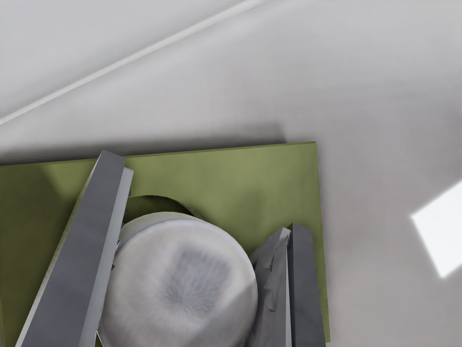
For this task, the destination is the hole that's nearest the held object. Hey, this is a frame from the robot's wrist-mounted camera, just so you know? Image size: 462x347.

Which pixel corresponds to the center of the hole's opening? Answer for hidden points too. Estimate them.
[148, 270]
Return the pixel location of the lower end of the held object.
[164, 287]
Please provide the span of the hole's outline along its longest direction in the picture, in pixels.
156 px
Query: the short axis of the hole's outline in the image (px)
146 px
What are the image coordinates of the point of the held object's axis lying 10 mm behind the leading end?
[176, 298]
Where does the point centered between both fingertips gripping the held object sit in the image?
[195, 218]
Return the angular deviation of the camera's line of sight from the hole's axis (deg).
15 degrees
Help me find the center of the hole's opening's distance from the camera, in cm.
12.4 cm
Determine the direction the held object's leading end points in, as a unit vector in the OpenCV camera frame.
[-0.33, -0.01, 0.94]
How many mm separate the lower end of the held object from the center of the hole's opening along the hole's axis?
Can't tell exactly from nearly end-on: probably 2 to 16 mm. A look from the side would settle it.
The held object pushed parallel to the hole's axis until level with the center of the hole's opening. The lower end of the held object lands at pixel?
[155, 277]
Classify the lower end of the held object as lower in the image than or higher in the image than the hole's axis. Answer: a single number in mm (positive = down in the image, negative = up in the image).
2
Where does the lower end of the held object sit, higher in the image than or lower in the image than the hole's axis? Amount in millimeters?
lower, 2 mm
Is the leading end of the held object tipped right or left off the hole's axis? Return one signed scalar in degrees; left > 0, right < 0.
1
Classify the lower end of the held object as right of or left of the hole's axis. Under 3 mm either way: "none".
none
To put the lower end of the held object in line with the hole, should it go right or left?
left
